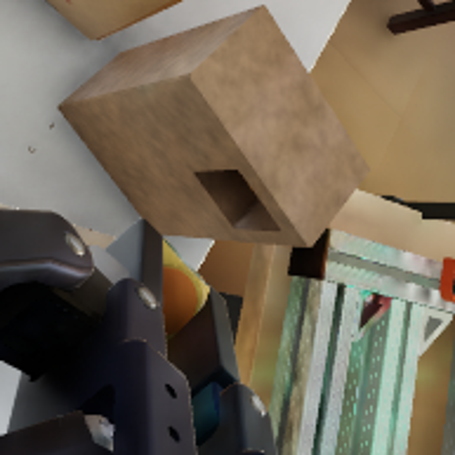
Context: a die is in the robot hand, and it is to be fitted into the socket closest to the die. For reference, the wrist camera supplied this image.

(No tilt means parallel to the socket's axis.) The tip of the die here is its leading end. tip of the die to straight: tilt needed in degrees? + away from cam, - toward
+22.8°
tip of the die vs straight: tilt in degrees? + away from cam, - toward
-22.8°
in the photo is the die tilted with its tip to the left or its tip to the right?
right
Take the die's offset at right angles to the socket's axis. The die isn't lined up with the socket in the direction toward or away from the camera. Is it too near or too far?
Too far
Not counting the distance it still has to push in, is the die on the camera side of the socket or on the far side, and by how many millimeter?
On the far side, 5.3 mm.
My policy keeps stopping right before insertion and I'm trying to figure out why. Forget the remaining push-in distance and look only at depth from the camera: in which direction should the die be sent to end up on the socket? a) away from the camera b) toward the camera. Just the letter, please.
b
